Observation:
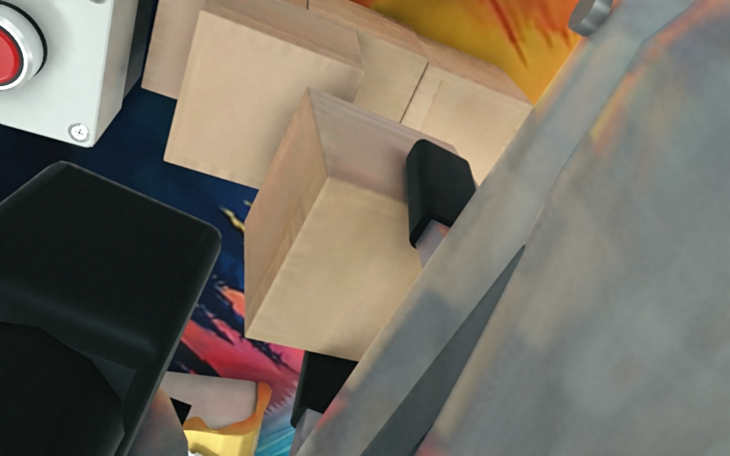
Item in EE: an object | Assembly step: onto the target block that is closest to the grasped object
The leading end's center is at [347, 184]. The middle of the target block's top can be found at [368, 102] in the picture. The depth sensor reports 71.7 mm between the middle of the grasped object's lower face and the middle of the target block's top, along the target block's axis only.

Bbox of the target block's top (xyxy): [310, 28, 430, 167]
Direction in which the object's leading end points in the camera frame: [-0.17, -0.58, 0.79]
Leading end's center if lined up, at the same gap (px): [384, 174]

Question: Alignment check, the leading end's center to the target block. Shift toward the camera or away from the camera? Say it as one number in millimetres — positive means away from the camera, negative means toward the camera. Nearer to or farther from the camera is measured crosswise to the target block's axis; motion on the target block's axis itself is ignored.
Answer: -1.3

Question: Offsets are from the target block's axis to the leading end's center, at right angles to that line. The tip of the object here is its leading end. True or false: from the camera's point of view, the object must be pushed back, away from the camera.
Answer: False

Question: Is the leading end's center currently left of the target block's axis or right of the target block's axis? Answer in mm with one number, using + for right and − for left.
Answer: -13.9

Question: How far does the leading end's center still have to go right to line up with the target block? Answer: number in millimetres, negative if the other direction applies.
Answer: 13.9

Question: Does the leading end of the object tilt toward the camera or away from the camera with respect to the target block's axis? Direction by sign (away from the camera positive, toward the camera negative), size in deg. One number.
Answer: -3

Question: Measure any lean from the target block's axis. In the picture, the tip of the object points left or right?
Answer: left

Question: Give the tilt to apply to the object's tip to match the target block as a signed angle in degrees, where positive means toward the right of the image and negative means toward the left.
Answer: +5°

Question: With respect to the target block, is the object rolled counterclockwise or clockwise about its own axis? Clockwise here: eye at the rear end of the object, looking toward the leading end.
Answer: Clockwise
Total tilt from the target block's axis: 6 degrees
